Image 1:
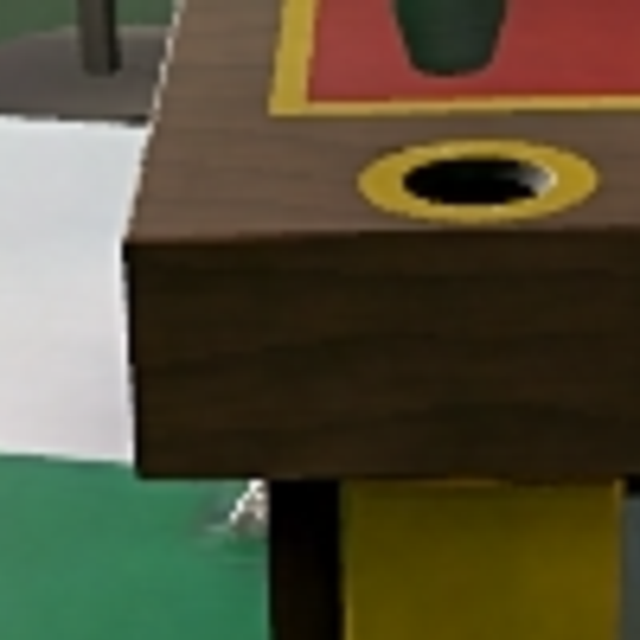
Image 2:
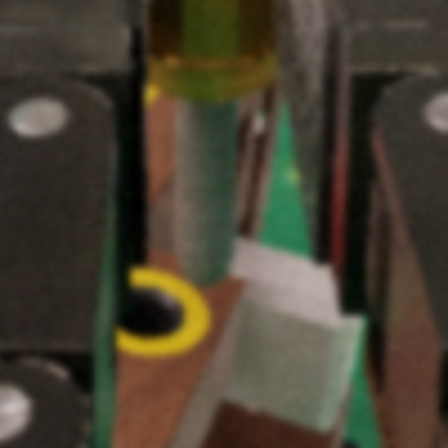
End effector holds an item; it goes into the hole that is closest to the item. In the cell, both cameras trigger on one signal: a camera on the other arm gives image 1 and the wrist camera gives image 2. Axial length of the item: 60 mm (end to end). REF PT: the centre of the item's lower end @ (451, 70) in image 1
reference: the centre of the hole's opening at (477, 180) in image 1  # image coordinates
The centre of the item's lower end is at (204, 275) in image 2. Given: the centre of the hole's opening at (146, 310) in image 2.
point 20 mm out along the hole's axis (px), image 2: (169, 146)
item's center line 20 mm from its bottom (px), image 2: (206, 100)
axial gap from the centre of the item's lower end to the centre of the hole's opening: 8 mm
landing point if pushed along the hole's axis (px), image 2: (194, 337)
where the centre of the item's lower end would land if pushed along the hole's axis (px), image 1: (450, 216)
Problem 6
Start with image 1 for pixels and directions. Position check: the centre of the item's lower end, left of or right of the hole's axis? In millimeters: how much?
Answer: 1 mm left
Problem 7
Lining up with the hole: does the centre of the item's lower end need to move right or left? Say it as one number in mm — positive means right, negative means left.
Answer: 1
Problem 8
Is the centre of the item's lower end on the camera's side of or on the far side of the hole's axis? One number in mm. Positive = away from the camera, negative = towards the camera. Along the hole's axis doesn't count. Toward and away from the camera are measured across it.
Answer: -6
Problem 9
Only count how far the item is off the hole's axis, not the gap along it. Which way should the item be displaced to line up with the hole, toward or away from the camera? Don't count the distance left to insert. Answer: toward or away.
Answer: away
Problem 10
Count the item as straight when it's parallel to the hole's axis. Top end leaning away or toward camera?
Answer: away
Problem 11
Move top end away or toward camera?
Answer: toward
